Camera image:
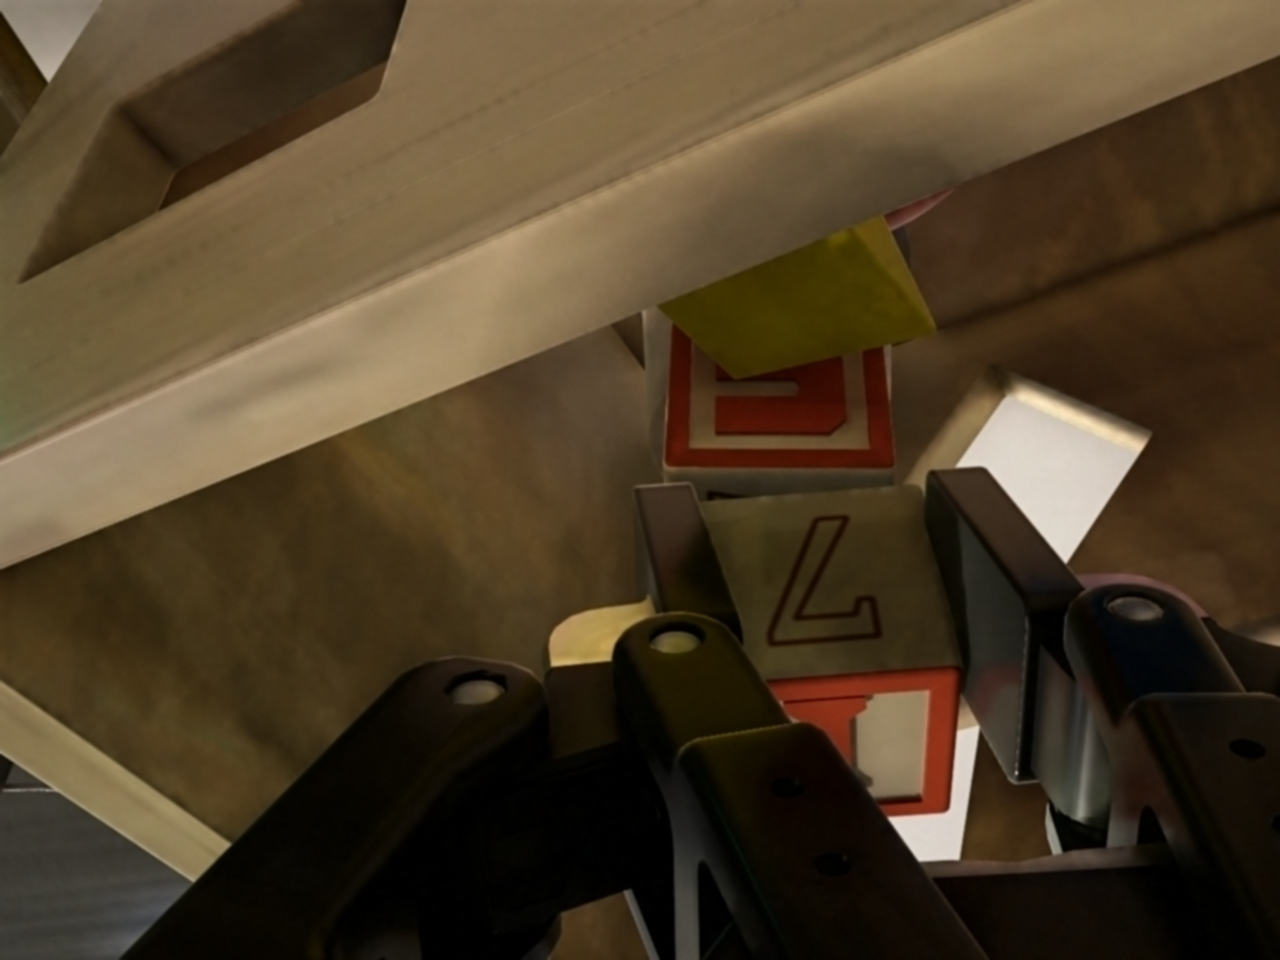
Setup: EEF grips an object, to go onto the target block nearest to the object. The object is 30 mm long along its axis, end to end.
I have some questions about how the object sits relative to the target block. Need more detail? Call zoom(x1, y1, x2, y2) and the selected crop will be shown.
zoom(590, 320, 1030, 760)
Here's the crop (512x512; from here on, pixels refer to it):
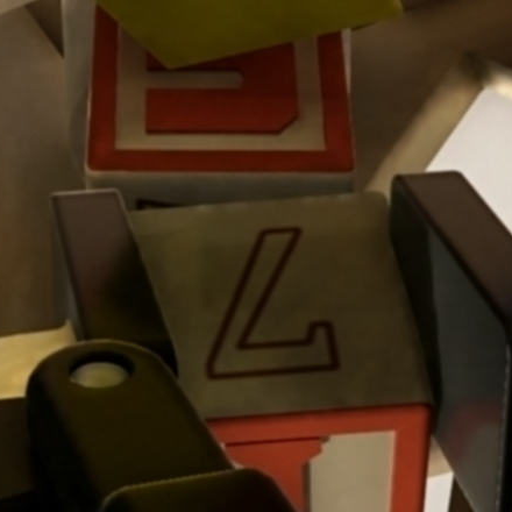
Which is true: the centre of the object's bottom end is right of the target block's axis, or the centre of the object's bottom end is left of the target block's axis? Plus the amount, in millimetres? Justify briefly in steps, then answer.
Leading end at (250, 289), target block at (217, 261)
Gap along the axis ≈ 3.0 mm
Pushed straight on, it lands at (250, 269)
Its miss has a component of 32.4 px right
Scale that way ≈ 8.64 px/mm
Offset = 32.4 / 8.64 = 3.7 mm
Answer: 3.7 mm right
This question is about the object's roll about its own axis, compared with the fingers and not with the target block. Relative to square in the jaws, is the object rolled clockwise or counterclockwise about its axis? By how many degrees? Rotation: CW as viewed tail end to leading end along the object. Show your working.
Across its leading end, its midline runs from (120, 299) to (381, 279)
Square in the fingers, that would run from (120, 290) to (380, 287)
So it's rolled about 6° counterclockwise
Answer: 6° counterclockwise
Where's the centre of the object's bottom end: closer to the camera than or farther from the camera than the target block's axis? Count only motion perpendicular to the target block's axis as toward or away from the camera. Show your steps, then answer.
Leading end at (250, 289), target block at (217, 261)
Gap along the axis ≈ 3.0 mm
Pushed straight on, it lands at (250, 269)
Its miss has a component of 9.1 px farther from the camera
Scale that way ≈ 5.71 px/mm
Offset = 9.1 / 5.71 = 1.6 mm
Answer: farther
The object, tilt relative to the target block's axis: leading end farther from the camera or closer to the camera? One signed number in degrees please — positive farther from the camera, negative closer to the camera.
1
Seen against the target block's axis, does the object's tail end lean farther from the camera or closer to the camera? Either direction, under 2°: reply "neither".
neither
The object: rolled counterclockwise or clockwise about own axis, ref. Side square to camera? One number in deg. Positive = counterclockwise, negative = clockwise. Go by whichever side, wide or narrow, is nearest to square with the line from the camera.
-4
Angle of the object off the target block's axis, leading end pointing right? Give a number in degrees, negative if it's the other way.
-4
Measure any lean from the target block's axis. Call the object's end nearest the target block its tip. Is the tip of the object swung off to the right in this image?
No.
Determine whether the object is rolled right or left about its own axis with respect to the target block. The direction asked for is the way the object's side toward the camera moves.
left
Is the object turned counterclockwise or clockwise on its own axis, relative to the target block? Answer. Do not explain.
counterclockwise
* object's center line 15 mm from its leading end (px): (264, 391)
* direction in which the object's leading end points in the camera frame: [-0.02, -0.69, 0.72]
